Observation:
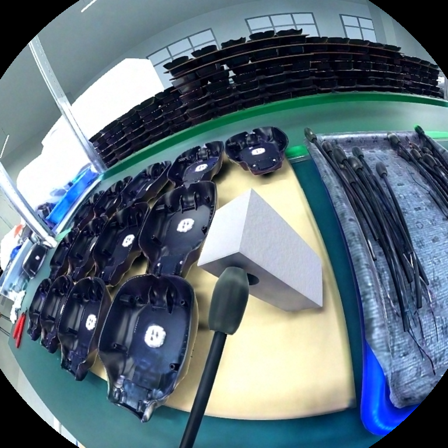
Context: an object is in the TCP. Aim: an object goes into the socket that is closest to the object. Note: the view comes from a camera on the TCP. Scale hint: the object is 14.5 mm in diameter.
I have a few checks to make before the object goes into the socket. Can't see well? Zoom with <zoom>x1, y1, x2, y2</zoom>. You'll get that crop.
<zoom>160, 200, 350, 390</zoom>
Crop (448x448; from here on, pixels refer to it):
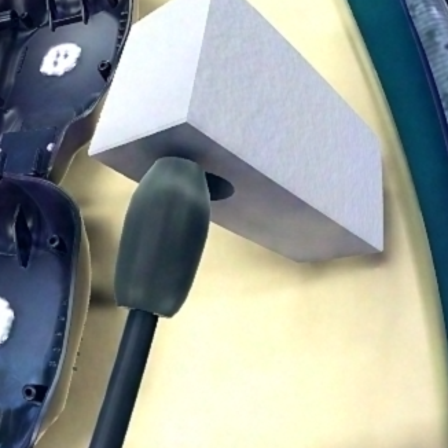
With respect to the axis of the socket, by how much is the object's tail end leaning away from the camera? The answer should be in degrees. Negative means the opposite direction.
+1.4
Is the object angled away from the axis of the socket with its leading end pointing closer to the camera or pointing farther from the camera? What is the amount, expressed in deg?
Closer, 1.4°
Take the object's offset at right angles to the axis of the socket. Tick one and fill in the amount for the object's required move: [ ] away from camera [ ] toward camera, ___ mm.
Away from camera, 10.9 mm
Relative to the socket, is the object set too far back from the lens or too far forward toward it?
Too far forward toward the lens, 10.9 mm.
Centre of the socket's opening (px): [197, 186]
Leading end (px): [179, 168]
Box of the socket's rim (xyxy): [160, 169, 234, 200]
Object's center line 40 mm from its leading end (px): [126, 386]
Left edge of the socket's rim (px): [160, 178]
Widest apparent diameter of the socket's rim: 75 px
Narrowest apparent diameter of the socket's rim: 29 px
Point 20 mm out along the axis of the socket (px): [178, 279]
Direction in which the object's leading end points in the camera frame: [0.23, -0.77, 0.60]
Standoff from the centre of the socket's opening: 1.7 mm
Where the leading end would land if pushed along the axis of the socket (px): [181, 160]
